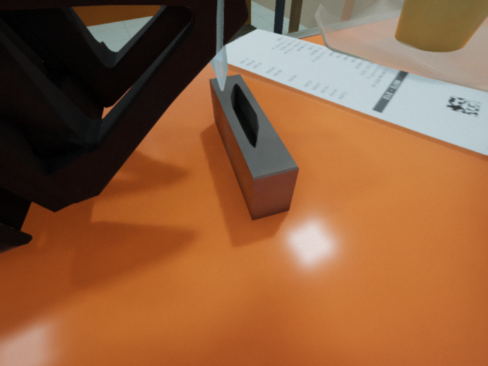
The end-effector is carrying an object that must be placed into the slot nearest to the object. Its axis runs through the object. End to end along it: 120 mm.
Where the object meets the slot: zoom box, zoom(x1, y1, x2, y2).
zoom(150, 40, 320, 210)
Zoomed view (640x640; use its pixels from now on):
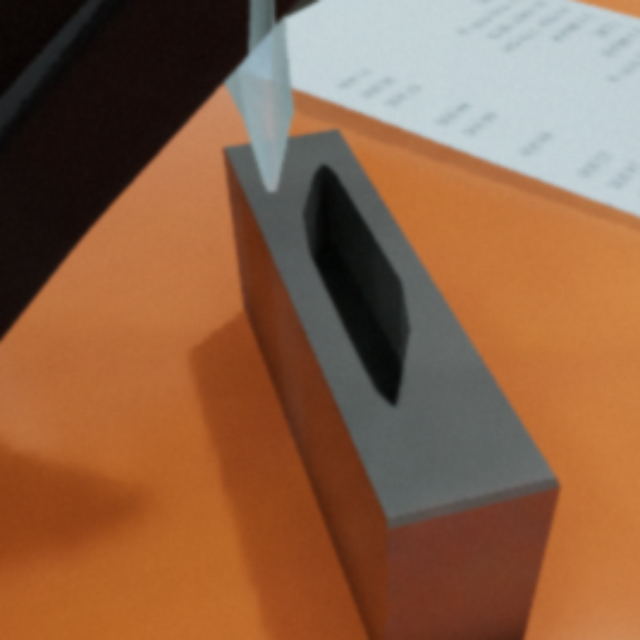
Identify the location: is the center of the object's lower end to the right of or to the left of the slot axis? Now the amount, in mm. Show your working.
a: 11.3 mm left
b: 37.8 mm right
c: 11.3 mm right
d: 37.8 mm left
Lower end at [241, 78], slot at [354, 267]
Gap along the axis ≈ 22.3 mm
Pushed straight in, it lands at [262, 267]
Its miss has a component of 92.2 px left
Scale that way ≈ 8.14 px/mm
Offset = 92.2 / 8.14 = 11.3 mm
Final answer: a
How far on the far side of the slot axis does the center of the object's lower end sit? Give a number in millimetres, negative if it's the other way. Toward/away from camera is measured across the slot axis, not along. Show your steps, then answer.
Lower end at [241, 78], slot at [354, 267]
Gap along the axis ≈ 22.3 mm
Pushed straight in, it lands at [262, 267]
Its miss has a component of 4.9 px to the far side
Scale that way ≈ 4.67 px/mm
Offset = 4.9 / 4.67 = 1.0 mm
Final answer: 1.0
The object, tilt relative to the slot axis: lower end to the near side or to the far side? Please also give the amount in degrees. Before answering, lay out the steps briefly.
If it were straight, the object would be seen about 67° from end-on
It's seen about 67° from end-on
Its tail end leans 67 - 67 = 0°
Final answer: 0°
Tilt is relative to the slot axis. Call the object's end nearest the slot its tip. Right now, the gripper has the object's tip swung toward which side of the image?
Left
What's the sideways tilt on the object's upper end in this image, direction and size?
Right, 3°
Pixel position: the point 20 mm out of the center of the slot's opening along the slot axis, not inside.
[351, 100]
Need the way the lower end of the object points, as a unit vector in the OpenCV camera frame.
[-0.03, 0.63, 0.77]
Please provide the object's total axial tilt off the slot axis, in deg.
3
